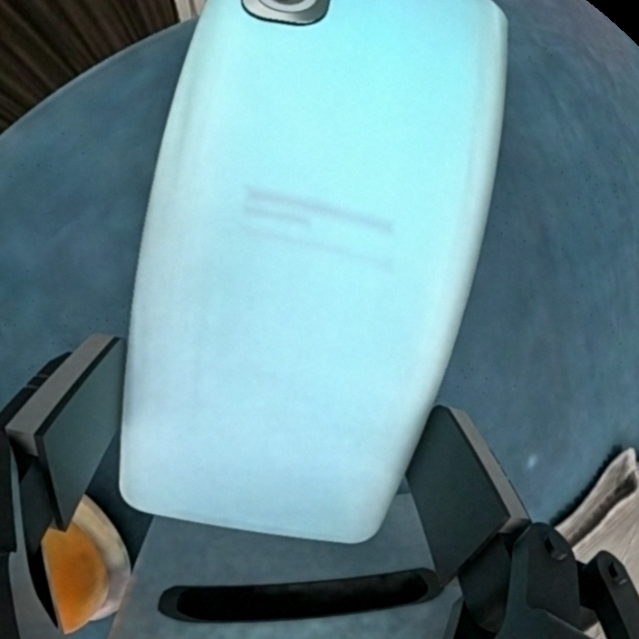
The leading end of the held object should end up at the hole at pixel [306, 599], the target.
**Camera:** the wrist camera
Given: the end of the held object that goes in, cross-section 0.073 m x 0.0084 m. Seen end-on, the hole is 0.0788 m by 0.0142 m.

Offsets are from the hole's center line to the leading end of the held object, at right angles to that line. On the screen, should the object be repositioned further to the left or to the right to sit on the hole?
It should be repositioned further to the right.
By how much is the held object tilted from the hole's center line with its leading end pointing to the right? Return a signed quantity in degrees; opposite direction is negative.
-13
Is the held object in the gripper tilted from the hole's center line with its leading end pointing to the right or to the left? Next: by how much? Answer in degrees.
left, 13°
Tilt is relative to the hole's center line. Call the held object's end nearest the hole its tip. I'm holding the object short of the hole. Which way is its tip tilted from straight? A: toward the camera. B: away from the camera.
B
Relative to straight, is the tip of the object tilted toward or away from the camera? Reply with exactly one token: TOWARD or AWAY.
AWAY
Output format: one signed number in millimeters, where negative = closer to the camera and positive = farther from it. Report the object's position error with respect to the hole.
4
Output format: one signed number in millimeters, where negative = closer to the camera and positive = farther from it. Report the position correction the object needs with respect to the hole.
-4
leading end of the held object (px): (250, 527)
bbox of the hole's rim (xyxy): [176, 572, 426, 620]
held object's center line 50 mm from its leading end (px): (292, 348)
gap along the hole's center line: 25 mm
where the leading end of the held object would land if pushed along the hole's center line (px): (254, 591)
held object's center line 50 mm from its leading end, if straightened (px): (241, 340)
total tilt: 14°
